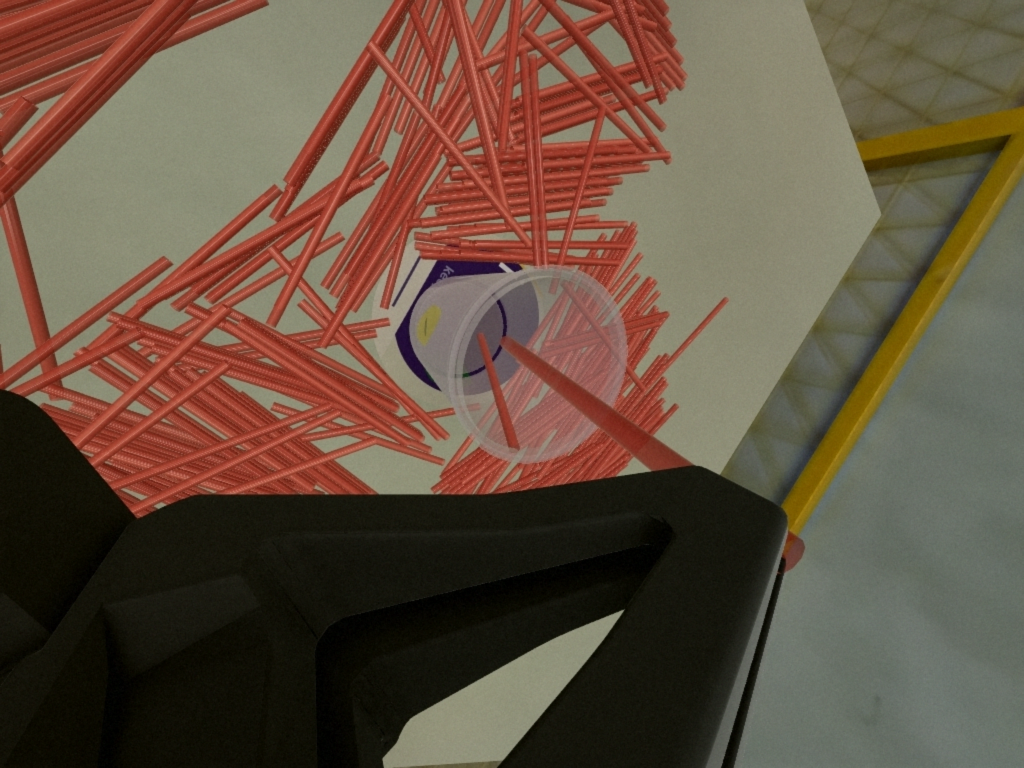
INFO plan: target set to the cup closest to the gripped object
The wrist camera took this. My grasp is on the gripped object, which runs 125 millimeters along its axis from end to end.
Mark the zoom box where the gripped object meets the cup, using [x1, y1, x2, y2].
[210, 0, 740, 530]
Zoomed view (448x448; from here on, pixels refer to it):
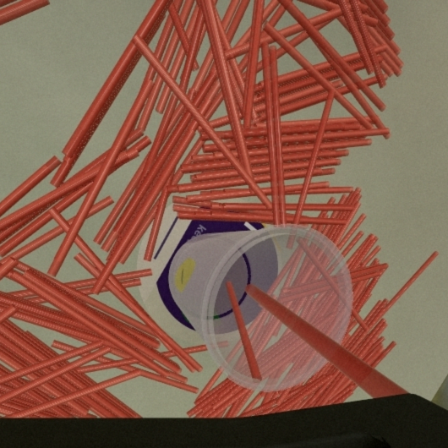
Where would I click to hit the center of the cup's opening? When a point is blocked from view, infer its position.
(286, 313)
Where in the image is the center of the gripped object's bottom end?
(250, 289)
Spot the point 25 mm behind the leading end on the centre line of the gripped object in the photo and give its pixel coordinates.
(267, 302)
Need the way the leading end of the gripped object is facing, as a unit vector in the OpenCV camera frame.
[-0.30, -0.32, 0.90]
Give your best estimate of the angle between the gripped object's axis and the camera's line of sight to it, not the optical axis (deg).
21
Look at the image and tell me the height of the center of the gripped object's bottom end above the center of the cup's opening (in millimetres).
3
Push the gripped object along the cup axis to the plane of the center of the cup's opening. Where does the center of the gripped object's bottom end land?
(248, 288)
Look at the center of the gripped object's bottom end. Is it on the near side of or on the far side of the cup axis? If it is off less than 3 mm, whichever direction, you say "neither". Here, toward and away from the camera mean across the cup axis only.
near side
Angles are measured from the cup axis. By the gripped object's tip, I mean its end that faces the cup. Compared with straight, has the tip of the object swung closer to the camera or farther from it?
farther
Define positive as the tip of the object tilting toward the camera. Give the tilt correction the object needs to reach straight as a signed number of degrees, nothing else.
6
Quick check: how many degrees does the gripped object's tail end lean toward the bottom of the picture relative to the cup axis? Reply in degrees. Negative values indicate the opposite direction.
+5
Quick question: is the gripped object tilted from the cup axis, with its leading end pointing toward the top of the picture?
yes
